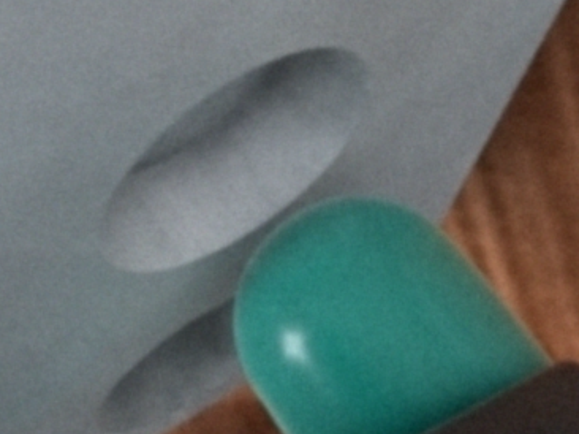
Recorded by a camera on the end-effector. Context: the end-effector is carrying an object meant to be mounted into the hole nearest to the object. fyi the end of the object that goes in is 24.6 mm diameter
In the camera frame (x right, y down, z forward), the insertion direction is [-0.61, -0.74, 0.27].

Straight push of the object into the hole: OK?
Not yet. Swing the object's tail end 15 degrees toward the camera, pivoting on its leading end. Move the object 10.2 mm toward the camera. Then guide it straight in.
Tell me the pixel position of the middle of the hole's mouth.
[243, 166]
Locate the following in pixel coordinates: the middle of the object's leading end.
[283, 223]
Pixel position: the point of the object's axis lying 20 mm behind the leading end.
[406, 381]
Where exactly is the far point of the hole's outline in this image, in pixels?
[278, 212]
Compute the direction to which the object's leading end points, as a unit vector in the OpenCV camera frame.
[-0.62, -0.79, 0.01]
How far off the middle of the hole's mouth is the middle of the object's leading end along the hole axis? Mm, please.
3.0 mm
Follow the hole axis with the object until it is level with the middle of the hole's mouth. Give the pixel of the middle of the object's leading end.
[266, 201]
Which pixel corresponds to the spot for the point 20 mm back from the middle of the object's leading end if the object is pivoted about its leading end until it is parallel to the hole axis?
[405, 379]
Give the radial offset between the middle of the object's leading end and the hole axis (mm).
10.2 mm
